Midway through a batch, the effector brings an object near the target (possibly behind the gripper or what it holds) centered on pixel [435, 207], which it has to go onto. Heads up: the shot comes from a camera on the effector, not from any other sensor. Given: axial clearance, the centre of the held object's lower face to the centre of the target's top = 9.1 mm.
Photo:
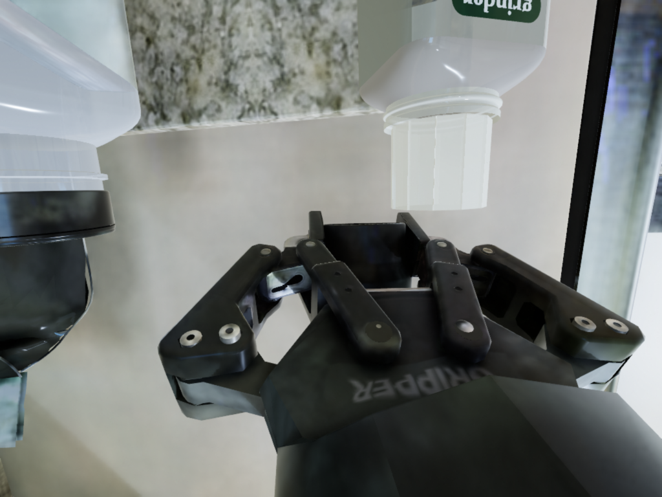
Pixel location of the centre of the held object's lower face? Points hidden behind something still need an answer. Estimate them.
[361, 223]
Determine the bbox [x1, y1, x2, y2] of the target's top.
[391, 204, 485, 210]
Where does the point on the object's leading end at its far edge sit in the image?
[365, 222]
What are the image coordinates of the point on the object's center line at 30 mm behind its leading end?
[362, 277]
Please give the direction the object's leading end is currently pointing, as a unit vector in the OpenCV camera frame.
[-0.03, -0.99, -0.10]
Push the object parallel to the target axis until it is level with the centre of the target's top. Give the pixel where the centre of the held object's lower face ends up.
[361, 206]
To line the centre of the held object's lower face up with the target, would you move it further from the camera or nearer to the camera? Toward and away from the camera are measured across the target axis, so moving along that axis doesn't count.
nearer
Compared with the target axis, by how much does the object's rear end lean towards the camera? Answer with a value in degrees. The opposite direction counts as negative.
+6
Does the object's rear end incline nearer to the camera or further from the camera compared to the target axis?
nearer
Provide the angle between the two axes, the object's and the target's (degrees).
6 deg
